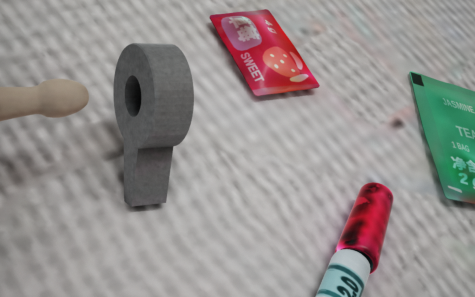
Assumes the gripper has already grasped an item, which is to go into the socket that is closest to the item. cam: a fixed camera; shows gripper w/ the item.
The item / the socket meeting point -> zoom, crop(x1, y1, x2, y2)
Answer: crop(0, 0, 250, 250)
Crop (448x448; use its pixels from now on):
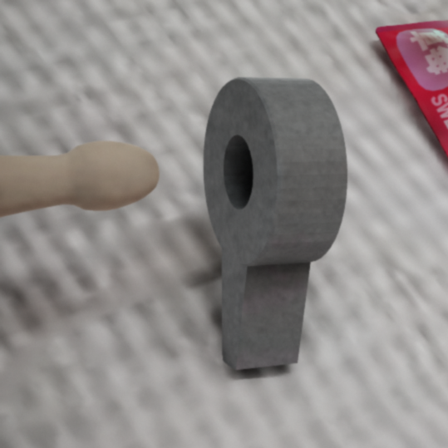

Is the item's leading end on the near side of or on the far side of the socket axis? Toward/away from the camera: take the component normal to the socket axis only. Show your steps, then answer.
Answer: Leading end at [157, 170], socket at [237, 172]
Gap along the axis ≈ 18.5 mm
Pushed straight in, it lands at [244, 168]
Its miss has a component of 6.9 px to the near side
Scale that way ≈ 1.95 px/mm
Offset = 6.9 / 1.95 = 3.5 mm
=> near side

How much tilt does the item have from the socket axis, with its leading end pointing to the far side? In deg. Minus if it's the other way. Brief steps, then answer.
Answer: Leading end at [157, 170]
20 mm back along its center line: [54, 180]
If it were straight, that would be at [55, 172]
The difference has a component of 1.9 px to the far side
At about 1.45 px/mm, that's 1.9 / 1.45 = 1.3 mm
Its back end leans asin(1.3 / 20) = 4° that way, so its leading end points to the near side
=> -4

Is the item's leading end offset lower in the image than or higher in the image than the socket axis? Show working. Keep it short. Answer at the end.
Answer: Leading end at [157, 170], socket at [237, 172]
Gap along the axis ≈ 18.5 mm
Pushed straight in, it lands at [244, 168]
Its miss has a component of 3.6 px toward the top of the picture
Scale that way ≈ 4.88 px/mm
Offset = 3.6 / 4.88 = 0.7 mm
=> higher

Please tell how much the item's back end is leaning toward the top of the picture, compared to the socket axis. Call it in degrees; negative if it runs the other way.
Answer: -4

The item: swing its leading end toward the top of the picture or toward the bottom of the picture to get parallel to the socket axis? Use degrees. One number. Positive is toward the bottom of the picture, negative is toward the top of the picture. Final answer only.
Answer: 4
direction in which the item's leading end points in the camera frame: [0.88, -0.13, 0.46]
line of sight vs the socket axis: 67°
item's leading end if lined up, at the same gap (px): [151, 174]
